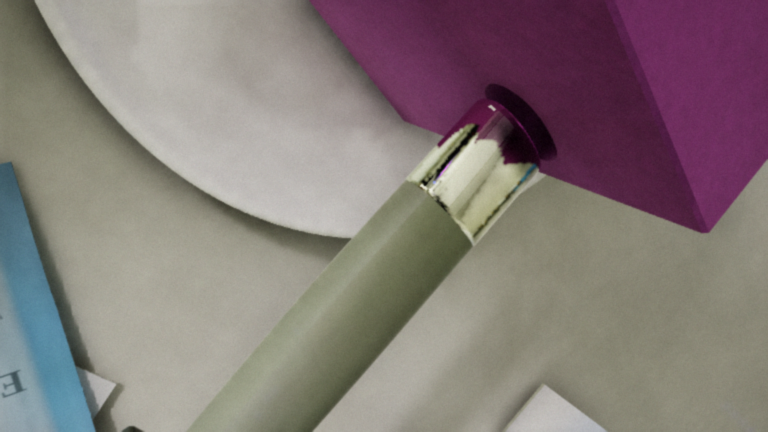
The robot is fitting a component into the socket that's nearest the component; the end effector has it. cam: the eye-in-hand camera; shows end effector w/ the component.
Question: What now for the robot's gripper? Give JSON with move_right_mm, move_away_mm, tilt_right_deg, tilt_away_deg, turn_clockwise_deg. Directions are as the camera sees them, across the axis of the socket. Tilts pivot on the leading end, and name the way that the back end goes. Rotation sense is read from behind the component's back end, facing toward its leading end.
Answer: {"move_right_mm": 0.1, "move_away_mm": 1.8, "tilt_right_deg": 1, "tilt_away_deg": -1, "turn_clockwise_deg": 0}
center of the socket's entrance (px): (521, 124)
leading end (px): (513, 131)
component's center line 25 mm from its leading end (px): (402, 255)
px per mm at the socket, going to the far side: 2.5
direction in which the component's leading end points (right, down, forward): [0.67, -0.74, 0.10]
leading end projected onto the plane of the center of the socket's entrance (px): (523, 120)
